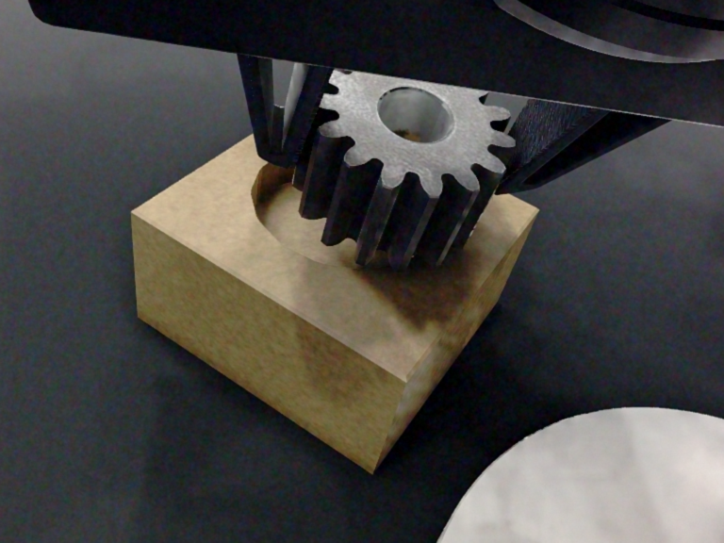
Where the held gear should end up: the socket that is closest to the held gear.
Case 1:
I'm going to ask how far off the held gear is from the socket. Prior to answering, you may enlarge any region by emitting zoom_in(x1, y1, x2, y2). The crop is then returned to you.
zoom_in(160, 0, 600, 440)
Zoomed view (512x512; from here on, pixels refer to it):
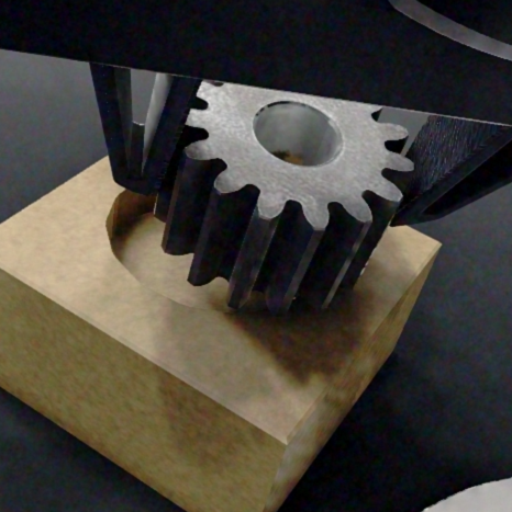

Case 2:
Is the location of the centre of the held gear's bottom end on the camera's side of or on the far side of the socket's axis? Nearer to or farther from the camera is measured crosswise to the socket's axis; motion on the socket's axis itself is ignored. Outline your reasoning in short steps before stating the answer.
Leading end at (262, 226), socket at (217, 233)
Gap along the axis ≈ 6.2 mm
Pushed straight in, it lands at (256, 250)
Its miss has a component of 7.7 px towards the camera
Scale that way ≈ 3.17 px/mm
Offset = 7.7 / 3.17 = 2.4 mm
Answer: camera's side

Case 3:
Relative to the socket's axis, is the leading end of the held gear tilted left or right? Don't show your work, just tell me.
left

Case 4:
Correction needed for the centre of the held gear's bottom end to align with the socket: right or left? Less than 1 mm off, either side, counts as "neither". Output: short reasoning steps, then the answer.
Leading end at (262, 226), socket at (217, 233)
Gap along the axis ≈ 6.2 mm
Pushed straight in, it lands at (256, 250)
Its miss has a component of 41.7 px right
Scale that way ≈ 5.01 px/mm
Offset = 41.7 / 5.01 = 8.3 mm
Answer: left

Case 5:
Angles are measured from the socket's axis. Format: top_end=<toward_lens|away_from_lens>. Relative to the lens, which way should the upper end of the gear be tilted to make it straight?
top_end=away_from_lens

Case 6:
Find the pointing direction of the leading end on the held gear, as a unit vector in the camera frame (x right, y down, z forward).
[-0.21, 0.55, 0.81]

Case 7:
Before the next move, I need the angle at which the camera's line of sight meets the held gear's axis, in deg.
43°
